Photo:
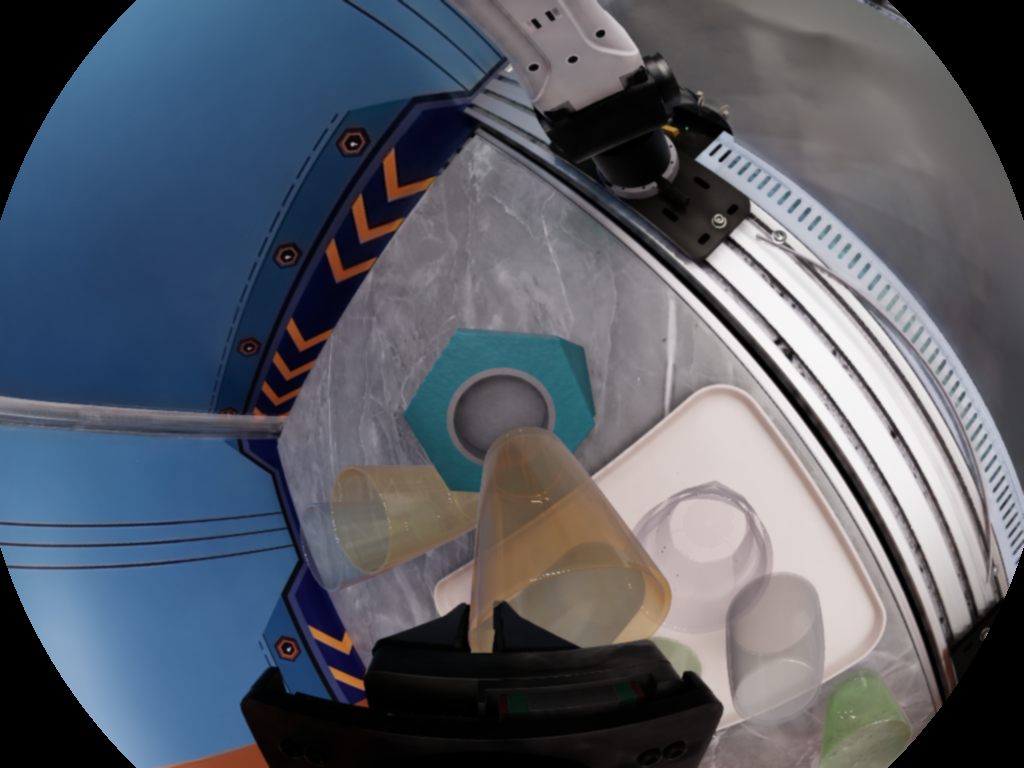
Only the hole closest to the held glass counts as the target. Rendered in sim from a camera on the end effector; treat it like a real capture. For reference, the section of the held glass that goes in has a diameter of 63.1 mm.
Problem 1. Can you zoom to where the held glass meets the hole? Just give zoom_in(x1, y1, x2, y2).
zoom_in(300, 280, 740, 720)
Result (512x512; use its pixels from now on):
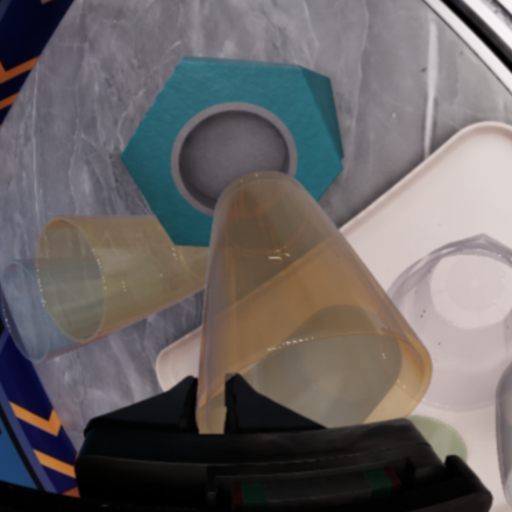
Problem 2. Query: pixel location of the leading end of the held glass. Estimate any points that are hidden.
[263, 214]
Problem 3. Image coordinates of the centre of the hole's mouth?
[234, 164]
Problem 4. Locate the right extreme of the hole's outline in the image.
[288, 151]
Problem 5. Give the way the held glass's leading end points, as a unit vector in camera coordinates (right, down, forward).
[-0.11, -0.30, 0.95]
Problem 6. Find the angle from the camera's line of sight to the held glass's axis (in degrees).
31°
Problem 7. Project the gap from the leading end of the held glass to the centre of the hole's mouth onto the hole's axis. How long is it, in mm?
10.8 mm
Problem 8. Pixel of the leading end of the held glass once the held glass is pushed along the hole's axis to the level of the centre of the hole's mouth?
[261, 206]
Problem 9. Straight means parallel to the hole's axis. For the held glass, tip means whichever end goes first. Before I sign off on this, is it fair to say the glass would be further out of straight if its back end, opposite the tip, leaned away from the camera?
Yes
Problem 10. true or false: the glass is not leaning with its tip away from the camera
true
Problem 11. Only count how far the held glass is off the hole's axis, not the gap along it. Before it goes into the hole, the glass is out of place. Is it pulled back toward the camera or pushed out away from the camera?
Pushed out
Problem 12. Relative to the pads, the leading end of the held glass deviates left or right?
Left
